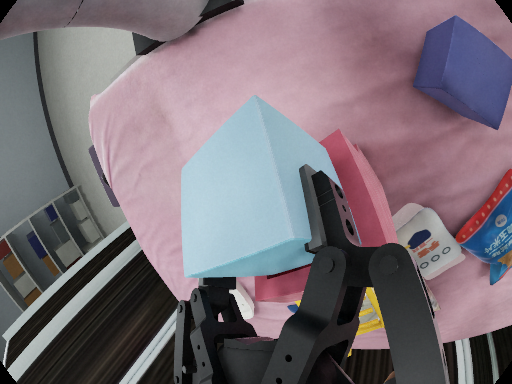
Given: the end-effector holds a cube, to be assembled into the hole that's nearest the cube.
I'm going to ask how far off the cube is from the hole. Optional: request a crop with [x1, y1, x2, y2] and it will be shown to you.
[150, 120, 410, 380]
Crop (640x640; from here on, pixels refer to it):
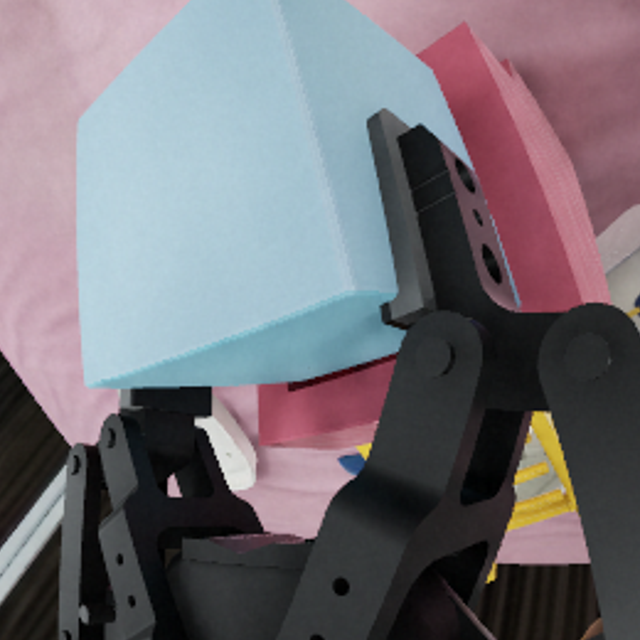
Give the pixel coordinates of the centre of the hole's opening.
(368, 244)
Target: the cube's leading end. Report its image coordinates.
(368, 231)
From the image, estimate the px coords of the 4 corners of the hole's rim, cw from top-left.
(275, 198), (440, 92), (511, 315), (287, 392)
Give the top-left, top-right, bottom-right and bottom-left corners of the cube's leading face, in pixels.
(260, 179), (432, 69), (523, 306), (299, 381)
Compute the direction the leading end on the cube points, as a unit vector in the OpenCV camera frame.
[0.70, 0.23, 0.67]
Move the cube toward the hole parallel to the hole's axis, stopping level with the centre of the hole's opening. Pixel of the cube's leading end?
(383, 239)
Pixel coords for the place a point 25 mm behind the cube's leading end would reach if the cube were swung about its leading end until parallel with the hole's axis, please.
(308, 199)
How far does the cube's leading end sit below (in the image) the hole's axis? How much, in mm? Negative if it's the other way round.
-3.4
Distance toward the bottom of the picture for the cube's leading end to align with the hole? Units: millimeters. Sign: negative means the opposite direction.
3.4
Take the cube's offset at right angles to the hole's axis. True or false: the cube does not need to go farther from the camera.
False
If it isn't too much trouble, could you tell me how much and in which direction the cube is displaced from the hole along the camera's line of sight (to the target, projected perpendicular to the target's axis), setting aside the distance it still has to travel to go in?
4.4 mm toward the camera
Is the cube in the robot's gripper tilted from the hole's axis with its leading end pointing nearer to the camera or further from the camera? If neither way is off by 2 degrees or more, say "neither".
Further
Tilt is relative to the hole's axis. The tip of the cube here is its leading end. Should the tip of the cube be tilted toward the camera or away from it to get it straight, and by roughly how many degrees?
Toward the camera, 8.5°
